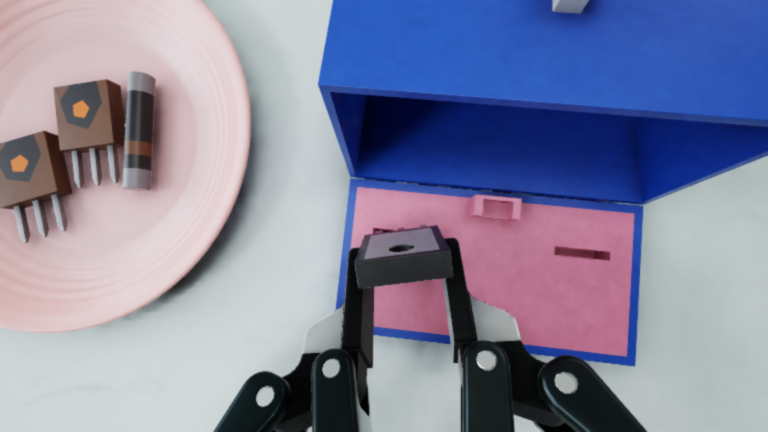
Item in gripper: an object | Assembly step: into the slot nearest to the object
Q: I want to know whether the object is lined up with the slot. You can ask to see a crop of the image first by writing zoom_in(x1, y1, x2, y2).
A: zoom_in(320, 150, 470, 300)
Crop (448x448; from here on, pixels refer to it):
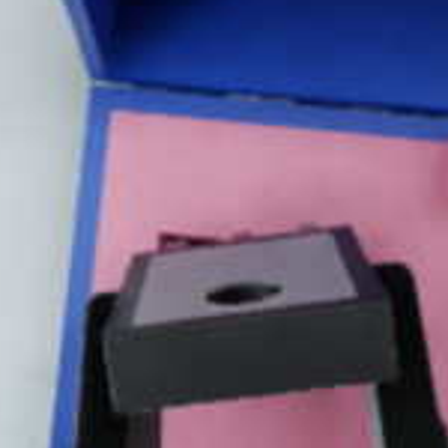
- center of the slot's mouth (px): [235, 252]
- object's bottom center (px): [242, 235]
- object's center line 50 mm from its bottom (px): [249, 345]
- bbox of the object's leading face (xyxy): [172, 220, 312, 250]
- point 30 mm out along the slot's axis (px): [233, 246]
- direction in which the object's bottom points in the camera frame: [0.03, -0.20, 0.98]
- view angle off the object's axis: 14°
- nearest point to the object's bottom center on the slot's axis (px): [235, 251]
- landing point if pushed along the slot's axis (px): [242, 236]
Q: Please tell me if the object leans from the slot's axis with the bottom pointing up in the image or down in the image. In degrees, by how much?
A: up, 16°
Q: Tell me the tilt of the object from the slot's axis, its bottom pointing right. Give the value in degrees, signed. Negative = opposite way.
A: -1
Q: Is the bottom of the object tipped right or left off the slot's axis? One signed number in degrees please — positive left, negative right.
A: +1
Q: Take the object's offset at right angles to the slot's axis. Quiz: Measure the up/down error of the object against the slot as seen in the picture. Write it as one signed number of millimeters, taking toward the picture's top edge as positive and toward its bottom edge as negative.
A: +2.5 mm
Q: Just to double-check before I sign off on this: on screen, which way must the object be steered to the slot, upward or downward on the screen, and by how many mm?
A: Downward, 2.5 mm
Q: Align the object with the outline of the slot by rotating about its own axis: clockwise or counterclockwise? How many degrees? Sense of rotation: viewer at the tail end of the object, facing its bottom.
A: clockwise, 14°
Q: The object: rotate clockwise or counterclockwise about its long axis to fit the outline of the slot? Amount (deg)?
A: clockwise, 14°
